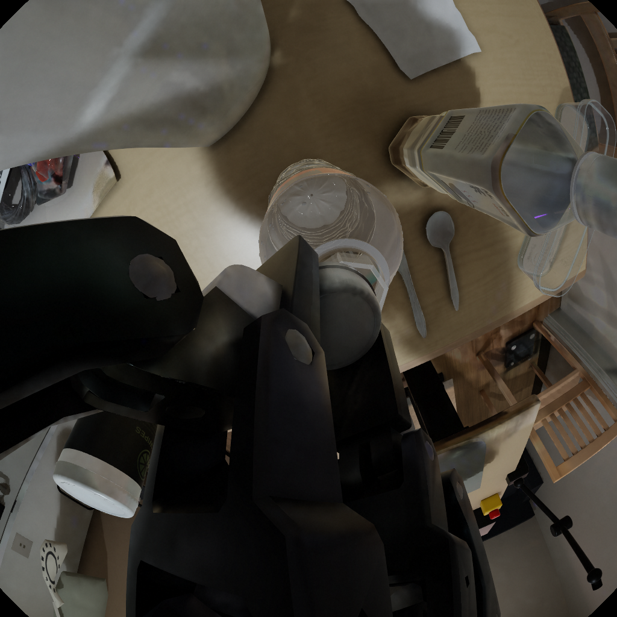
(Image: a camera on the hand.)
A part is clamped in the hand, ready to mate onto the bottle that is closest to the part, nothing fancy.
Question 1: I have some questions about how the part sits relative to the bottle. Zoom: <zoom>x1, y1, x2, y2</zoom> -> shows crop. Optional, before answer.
<zoom>240, 170, 470, 400</zoom>
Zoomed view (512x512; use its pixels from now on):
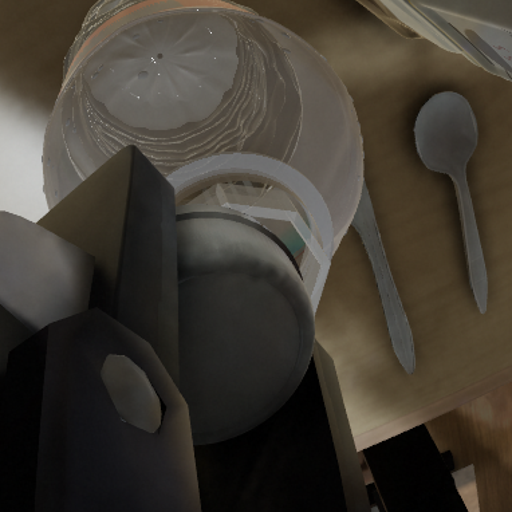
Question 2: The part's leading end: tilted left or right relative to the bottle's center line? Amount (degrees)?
left, 10°
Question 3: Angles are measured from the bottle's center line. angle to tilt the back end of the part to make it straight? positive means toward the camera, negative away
-4°
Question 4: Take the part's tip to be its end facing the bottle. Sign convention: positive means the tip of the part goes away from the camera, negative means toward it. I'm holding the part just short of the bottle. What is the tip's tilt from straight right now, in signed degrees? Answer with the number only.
4
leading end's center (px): (187, 314)
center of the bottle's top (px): (243, 284)
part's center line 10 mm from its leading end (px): (209, 352)
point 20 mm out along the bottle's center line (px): (274, 376)
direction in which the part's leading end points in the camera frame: [-0.20, -0.42, 0.88]
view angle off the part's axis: 30°
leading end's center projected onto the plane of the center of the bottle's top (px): (184, 294)
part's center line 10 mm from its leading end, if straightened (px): (196, 361)
